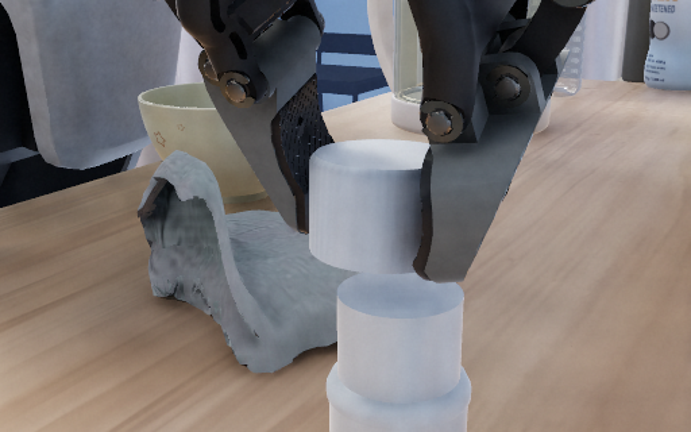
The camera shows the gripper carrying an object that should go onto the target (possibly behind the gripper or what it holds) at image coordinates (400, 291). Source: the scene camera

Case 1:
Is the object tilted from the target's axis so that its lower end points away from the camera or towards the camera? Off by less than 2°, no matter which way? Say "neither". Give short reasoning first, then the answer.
If it were straight, the object would be seen about 70° from end-on
It's seen about 71° from end-on
Its top leans 71 - 70 = 1° away from the camera, so its lower end points towards the camera
=> neither

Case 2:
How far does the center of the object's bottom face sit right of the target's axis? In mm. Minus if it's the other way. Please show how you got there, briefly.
Lower end at [383, 247], target at [400, 291]
Gap along the axis ≈ 11.8 mm
Pushed straight on, it lands at [382, 291]
Its miss has a component of 17.5 px left
Scale that way ≈ 3.95 px/mm
Offset = 17.5 / 3.95 = 4.4 mm
=> -4.4

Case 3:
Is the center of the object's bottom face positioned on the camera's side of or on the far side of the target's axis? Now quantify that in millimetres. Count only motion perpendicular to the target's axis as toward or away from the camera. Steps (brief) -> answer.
Lower end at [383, 247], target at [400, 291]
Gap along the axis ≈ 11.8 mm
Pushed straight on, it lands at [382, 291]
Its miss has a component of 0.6 px towards the camera
Scale that way ≈ 1.55 px/mm
Offset = 0.6 / 1.55 = 0.4 mm
=> Camera's side, 0.4 mm
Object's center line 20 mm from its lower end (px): [385, 169]
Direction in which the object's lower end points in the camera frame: [-0.01, 0.96, 0.29]
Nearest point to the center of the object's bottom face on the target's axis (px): [400, 247]
